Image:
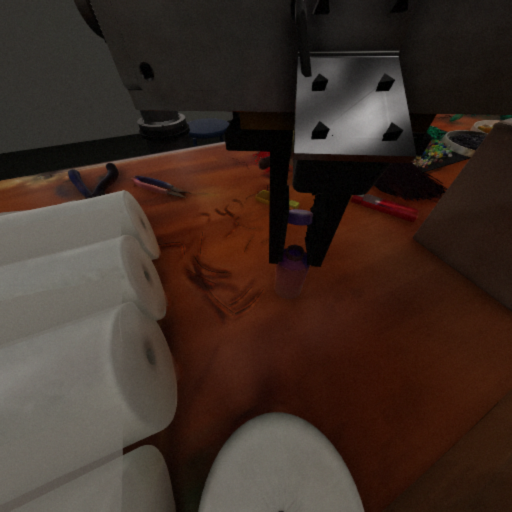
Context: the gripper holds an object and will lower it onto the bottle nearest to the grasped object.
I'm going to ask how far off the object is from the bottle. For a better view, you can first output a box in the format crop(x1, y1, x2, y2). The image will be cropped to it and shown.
crop(230, 180, 330, 280)
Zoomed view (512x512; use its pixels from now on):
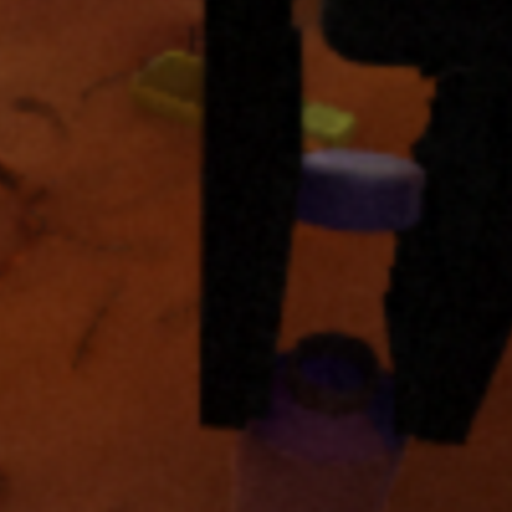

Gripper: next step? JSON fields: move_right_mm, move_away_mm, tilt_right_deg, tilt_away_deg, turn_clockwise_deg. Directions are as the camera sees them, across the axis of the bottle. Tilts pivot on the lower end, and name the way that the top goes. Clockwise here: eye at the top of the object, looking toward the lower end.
{"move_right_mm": 2.0, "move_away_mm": -10.5, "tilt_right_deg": 4, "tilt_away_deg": -22, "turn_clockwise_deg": 0}

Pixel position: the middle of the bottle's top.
(334, 364)

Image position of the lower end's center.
(350, 216)

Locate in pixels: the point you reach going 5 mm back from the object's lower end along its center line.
(355, 180)

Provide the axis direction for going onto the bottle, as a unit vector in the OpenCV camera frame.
[0.01, 0.65, 0.76]

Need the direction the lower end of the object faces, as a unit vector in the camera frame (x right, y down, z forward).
[-0.03, 0.89, 0.46]

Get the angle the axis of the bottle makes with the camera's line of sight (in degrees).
43

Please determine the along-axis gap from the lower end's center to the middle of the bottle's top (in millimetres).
17.9

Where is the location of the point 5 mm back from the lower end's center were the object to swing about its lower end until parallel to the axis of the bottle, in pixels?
(356, 186)

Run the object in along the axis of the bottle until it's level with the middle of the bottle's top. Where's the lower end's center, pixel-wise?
(331, 310)

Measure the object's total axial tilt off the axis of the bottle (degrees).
23
